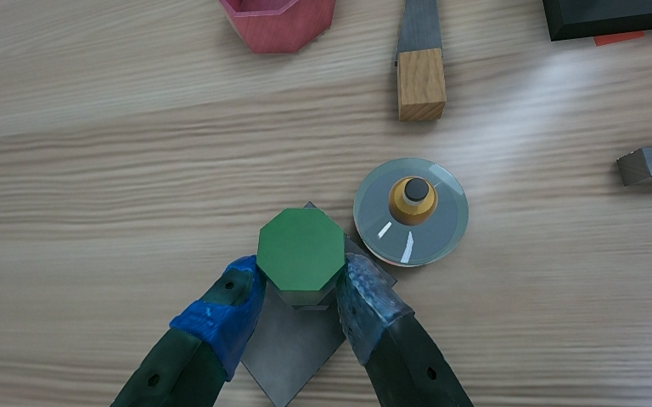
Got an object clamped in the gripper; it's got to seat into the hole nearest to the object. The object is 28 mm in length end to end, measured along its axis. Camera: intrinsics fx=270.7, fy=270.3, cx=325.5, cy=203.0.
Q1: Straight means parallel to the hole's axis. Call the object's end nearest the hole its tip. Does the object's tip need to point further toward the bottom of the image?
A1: No
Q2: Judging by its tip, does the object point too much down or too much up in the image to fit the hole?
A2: down
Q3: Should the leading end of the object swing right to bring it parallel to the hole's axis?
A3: Yes
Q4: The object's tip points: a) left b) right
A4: a
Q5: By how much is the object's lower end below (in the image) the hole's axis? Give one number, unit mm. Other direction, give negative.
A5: 0
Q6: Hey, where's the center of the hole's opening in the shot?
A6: x=309, y=271
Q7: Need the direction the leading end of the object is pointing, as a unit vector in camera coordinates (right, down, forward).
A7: [-0.06, 0.47, 0.88]
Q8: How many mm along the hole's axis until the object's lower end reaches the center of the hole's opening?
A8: Hard to tell when looking along the axis: probably 2 to 14 mm. A side view would help.
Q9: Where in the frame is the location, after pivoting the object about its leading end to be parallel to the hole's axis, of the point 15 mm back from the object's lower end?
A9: x=290, y=270
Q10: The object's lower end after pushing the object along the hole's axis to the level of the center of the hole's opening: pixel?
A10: x=309, y=271
